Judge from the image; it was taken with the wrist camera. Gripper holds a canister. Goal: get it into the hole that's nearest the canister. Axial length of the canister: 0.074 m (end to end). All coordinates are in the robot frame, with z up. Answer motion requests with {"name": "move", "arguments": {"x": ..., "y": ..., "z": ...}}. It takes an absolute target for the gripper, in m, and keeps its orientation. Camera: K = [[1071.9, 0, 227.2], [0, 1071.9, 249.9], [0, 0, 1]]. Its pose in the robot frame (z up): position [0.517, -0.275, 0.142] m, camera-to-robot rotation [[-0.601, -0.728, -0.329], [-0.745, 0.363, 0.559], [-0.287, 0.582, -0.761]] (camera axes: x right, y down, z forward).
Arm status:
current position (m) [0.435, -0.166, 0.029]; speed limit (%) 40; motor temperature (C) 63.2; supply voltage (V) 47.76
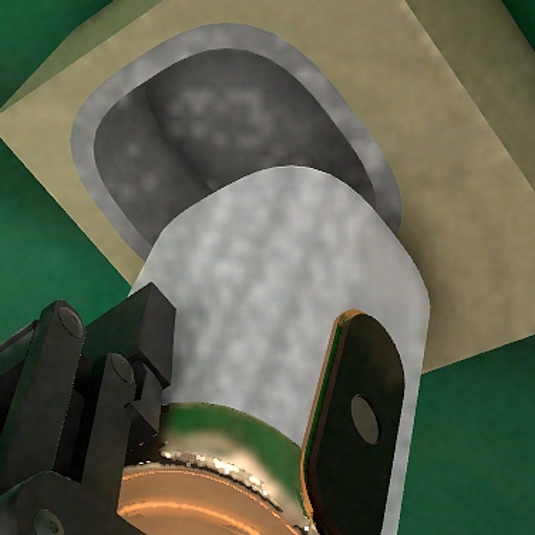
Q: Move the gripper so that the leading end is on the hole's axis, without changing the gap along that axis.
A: {"name": "move", "arguments": {"x": 0.458, "y": -0.168, "z": 0.029}}
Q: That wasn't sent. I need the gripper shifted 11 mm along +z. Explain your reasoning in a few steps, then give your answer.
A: Now at [0.435, -0.166, 0.029]
Move by [0.000, 0.000, 0.011]
x: 0.435 + 0.000 = 0.435
y: -0.166 + 0.000 = -0.166
z: 0.029 + 0.011 = 0.040
Answer: {"name": "move", "arguments": {"x": 0.435, "y": -0.166, "z": 0.040}}
